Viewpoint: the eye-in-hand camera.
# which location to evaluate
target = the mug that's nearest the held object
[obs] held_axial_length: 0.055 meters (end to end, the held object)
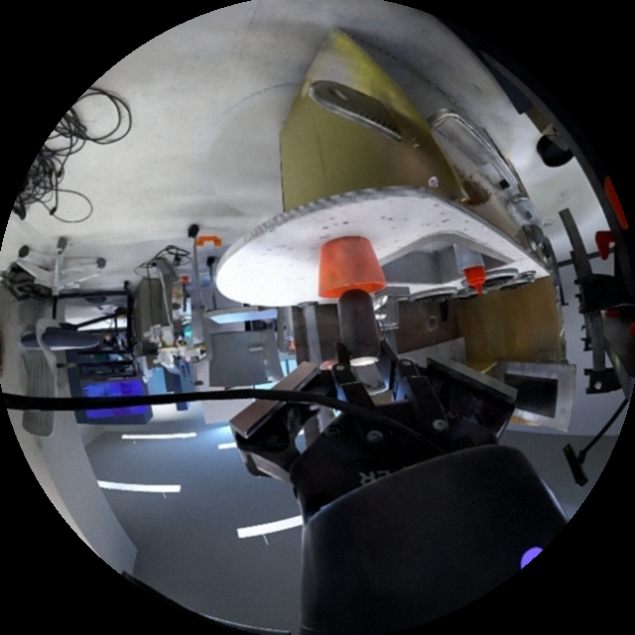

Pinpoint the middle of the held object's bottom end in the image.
[354, 296]
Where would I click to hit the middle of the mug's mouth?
[352, 291]
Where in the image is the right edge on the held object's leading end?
[369, 294]
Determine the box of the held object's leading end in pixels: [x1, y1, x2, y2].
[339, 288, 369, 304]
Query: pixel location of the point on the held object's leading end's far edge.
[355, 304]
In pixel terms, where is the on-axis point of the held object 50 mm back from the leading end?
[362, 355]
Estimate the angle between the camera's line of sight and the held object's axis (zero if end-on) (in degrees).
59°
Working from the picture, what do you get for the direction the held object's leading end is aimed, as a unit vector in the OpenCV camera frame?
[-0.05, -0.89, 0.46]
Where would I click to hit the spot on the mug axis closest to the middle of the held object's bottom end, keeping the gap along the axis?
[353, 296]
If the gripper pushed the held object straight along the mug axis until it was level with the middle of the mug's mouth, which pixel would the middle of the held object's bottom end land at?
[353, 291]
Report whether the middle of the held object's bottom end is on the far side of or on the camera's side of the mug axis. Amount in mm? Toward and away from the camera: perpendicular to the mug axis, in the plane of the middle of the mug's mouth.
Unclear from this view: somewhere between 7.0 mm to the camera's side and 12.0 mm to the far side. I'd look again from closer, or from another side.
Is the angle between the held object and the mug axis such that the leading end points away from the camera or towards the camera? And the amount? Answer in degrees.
away, 22°
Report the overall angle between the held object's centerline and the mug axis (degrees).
22°
